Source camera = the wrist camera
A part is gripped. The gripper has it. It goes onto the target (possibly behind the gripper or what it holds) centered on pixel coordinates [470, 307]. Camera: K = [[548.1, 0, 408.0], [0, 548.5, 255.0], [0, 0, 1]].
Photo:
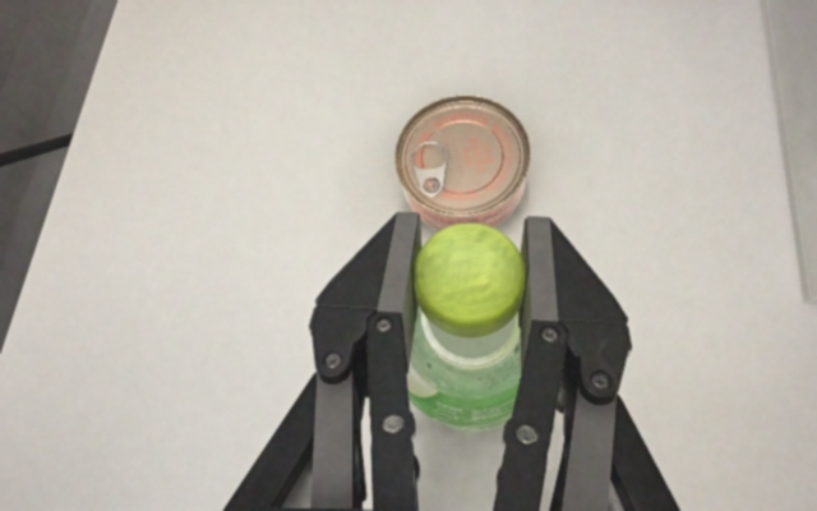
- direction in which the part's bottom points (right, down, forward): [0.11, 0.39, 0.91]
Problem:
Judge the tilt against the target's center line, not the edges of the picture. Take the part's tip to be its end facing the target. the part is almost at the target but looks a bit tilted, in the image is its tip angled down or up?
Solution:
its tip is angled down.
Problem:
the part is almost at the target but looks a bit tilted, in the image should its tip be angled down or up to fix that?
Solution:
its tip should be angled up.
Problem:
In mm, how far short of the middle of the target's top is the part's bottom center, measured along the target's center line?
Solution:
Unclear when looking along the axis: about 0 to 14 mm. A look from the side would settle it.
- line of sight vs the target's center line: 12.7°
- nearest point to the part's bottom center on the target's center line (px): x=470, y=306
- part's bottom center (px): x=469, y=285
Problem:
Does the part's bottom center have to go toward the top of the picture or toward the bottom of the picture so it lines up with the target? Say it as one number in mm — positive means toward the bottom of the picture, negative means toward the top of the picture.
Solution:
6.0
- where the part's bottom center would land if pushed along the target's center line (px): x=469, y=287
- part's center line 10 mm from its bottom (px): x=468, y=272
